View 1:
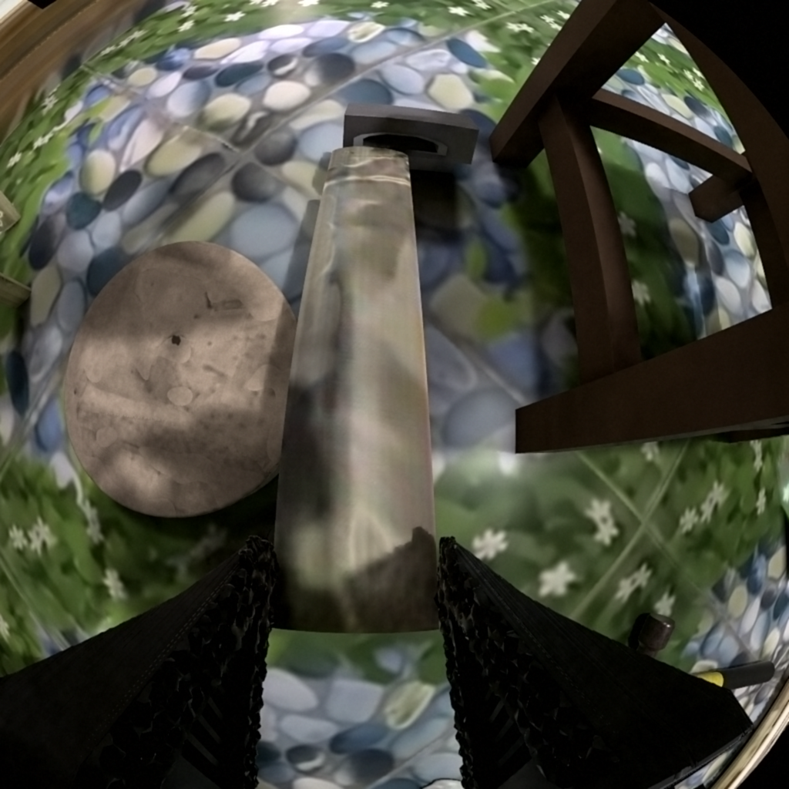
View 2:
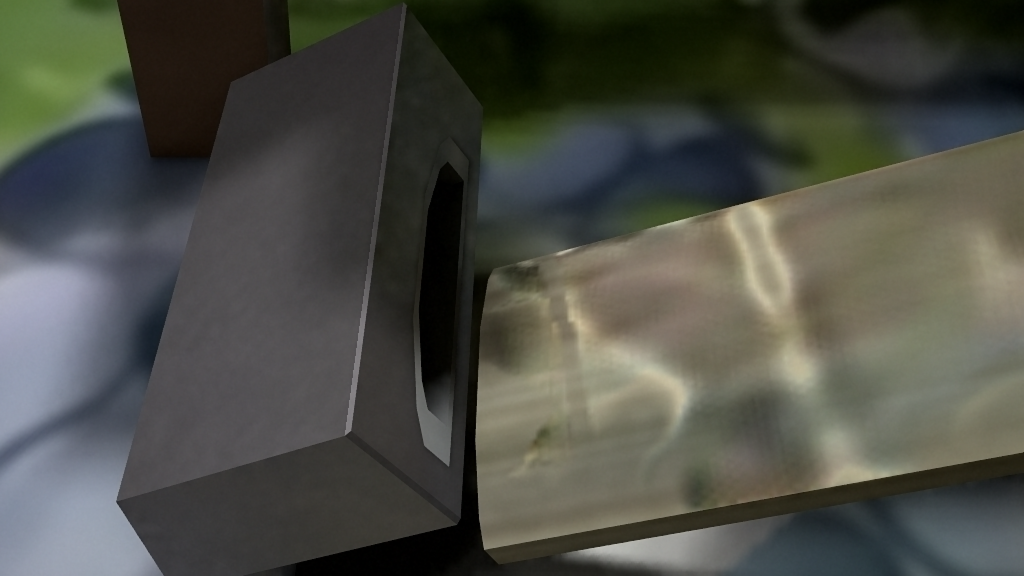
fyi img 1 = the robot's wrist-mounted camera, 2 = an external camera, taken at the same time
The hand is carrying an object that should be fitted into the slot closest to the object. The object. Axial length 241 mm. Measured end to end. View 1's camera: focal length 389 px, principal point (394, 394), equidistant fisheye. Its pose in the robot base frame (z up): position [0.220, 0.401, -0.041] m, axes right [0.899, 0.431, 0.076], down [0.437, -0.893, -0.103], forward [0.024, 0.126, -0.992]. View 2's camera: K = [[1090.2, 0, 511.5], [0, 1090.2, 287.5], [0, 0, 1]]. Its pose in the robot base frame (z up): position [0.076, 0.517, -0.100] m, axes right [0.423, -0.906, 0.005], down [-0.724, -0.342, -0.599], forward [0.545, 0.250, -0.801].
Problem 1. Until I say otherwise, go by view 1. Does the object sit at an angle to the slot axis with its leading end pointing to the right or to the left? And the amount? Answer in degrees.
0°

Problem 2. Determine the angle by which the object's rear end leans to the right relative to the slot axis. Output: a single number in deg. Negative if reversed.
0

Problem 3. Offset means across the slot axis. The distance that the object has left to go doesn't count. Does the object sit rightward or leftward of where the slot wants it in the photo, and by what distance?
Leftward, 19 mm

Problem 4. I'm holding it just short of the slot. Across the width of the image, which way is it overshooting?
To the left.

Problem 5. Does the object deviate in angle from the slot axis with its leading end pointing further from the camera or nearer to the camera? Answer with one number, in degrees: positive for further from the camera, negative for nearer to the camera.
-6

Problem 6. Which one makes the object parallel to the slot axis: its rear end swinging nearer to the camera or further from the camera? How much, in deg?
Nearer, 6°

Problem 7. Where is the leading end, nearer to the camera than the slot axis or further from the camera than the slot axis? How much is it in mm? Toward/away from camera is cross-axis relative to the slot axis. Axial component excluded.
Further, 5 mm

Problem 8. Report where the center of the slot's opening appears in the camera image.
(401, 142)

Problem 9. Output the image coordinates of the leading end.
(370, 153)

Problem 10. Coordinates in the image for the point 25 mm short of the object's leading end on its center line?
(368, 170)

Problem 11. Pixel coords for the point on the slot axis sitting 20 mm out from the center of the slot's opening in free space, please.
(402, 152)

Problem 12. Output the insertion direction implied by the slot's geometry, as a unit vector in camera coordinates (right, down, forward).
[-0.03, -0.82, 0.57]

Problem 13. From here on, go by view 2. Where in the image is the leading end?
(490, 397)

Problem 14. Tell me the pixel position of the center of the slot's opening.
(440, 275)

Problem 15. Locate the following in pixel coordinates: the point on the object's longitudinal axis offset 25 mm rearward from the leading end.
(661, 359)

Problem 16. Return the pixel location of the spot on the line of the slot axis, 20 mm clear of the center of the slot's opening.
(560, 234)

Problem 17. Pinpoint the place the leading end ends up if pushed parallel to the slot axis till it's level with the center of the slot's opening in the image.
(460, 406)

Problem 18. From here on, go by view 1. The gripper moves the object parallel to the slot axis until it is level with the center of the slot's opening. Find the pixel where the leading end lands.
(370, 150)

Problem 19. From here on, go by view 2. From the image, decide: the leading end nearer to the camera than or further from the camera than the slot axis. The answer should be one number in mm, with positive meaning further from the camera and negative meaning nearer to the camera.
-6

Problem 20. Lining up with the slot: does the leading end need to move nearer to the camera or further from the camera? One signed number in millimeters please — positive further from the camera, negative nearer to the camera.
6

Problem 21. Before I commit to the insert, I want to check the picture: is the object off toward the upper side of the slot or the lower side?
It's off toward the lower side in the picture.

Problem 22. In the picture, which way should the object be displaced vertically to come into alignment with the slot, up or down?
Up
